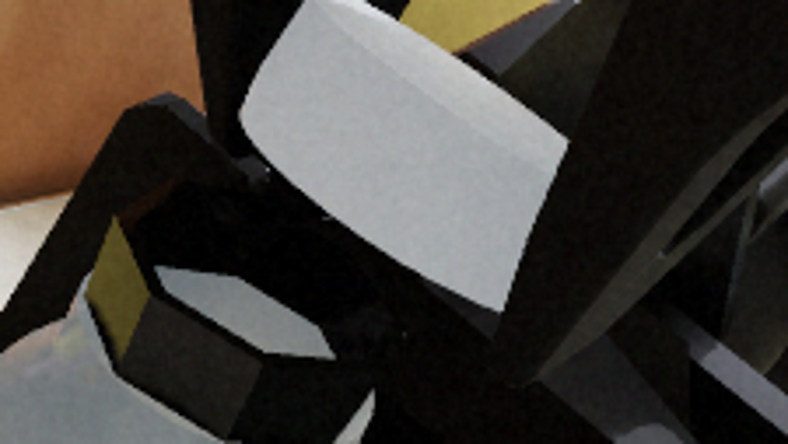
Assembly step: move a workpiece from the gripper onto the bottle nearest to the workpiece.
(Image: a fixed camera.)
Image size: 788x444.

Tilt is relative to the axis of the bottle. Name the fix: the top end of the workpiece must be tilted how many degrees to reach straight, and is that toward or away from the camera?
13 degrees toward the camera
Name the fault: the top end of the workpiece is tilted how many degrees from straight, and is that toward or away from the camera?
13 degrees away from the camera
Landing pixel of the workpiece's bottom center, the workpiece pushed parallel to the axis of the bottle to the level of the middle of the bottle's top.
(362, 267)
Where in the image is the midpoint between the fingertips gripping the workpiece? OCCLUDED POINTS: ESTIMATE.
(398, 243)
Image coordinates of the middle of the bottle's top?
(269, 271)
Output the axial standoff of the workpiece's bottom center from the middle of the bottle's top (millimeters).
6.2
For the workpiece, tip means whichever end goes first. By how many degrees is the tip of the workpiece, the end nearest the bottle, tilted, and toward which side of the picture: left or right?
5° to the left
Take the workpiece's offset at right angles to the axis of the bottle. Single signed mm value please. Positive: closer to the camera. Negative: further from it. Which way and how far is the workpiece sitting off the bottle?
-8.2
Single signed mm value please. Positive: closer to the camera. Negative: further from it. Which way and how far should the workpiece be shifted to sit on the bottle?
8.2
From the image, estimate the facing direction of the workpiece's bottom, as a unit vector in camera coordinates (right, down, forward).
[-0.55, 0.77, 0.33]
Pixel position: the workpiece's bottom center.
(394, 209)
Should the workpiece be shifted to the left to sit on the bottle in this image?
Yes
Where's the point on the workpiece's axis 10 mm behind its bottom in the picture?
(462, 106)
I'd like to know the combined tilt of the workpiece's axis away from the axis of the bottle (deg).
14
